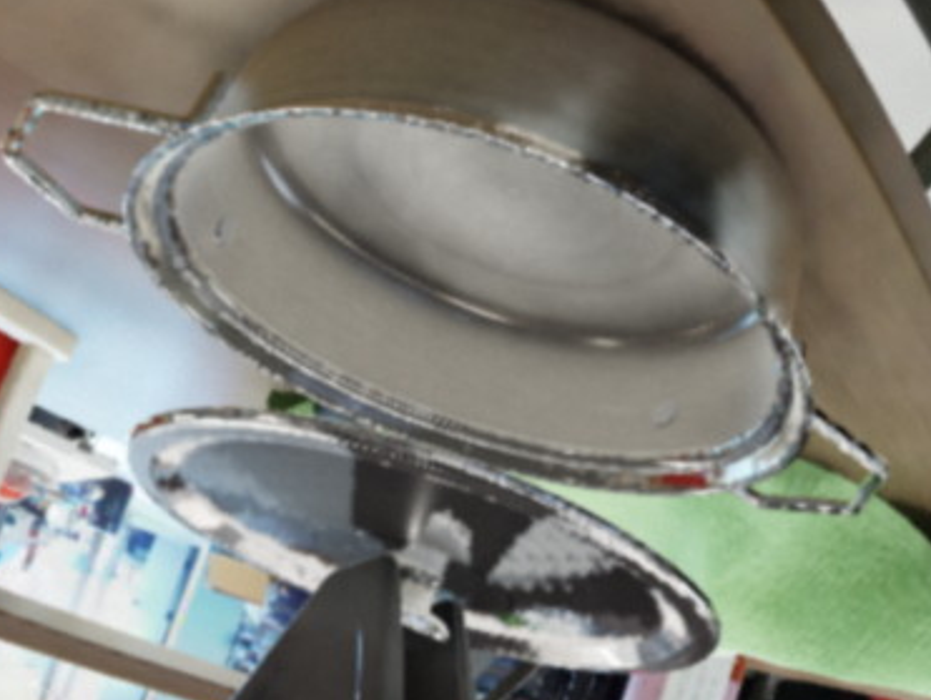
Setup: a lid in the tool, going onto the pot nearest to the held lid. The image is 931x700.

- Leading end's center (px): (416, 558)
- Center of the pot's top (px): (452, 353)
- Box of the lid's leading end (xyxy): [128, 398, 722, 660]
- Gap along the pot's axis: 25 mm
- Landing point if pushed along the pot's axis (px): (467, 416)
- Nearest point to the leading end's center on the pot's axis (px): (390, 520)
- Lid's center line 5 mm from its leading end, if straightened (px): (406, 587)
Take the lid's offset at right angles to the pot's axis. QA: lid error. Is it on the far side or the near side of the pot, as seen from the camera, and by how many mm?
Far side, 24 mm
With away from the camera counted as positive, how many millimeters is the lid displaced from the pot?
24 mm
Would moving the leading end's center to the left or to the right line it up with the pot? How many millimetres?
5 mm left
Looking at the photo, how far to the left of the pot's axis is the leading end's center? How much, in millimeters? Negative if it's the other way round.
-5
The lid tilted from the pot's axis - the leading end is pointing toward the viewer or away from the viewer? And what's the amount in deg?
6.4° away
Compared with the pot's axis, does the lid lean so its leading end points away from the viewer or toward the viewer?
Away
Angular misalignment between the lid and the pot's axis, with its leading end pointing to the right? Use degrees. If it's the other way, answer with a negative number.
-0.8
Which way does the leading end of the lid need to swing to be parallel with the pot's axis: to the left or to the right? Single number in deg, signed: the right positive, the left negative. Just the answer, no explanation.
+0.8
